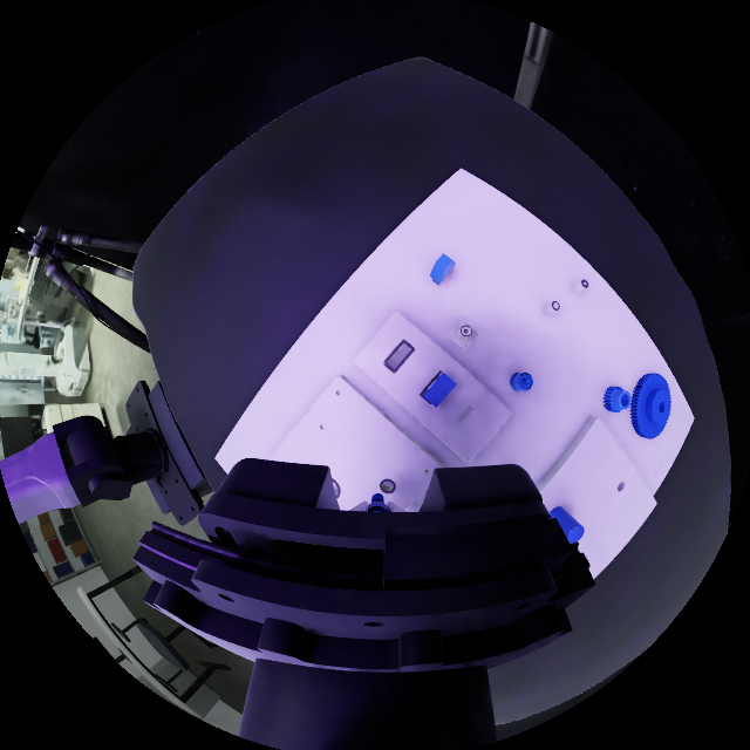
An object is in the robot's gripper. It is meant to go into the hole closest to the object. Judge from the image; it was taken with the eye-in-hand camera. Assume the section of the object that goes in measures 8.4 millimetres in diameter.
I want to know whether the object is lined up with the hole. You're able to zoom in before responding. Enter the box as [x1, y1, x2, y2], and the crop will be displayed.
[320, 440, 440, 560]
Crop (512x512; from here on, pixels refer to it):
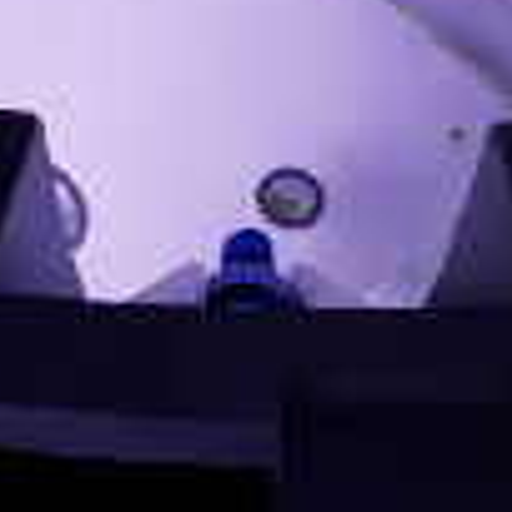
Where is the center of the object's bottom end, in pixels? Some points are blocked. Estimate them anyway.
(247, 250)
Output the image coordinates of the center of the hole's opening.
(289, 199)
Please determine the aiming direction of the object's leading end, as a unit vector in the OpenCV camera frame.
[0.02, 0.09, 1.00]
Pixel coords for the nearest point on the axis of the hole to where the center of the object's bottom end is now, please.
(266, 265)
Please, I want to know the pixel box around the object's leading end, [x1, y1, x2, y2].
[220, 226, 273, 274]
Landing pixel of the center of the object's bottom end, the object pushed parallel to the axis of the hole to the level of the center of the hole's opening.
(273, 186)
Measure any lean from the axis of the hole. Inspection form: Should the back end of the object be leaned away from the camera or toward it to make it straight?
The back end should be leaned 6° away from the camera.
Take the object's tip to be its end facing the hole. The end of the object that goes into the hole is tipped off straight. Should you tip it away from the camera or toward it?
toward
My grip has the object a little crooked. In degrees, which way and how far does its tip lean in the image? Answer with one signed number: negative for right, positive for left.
7°
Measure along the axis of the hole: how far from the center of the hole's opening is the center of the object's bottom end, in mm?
28.7 mm
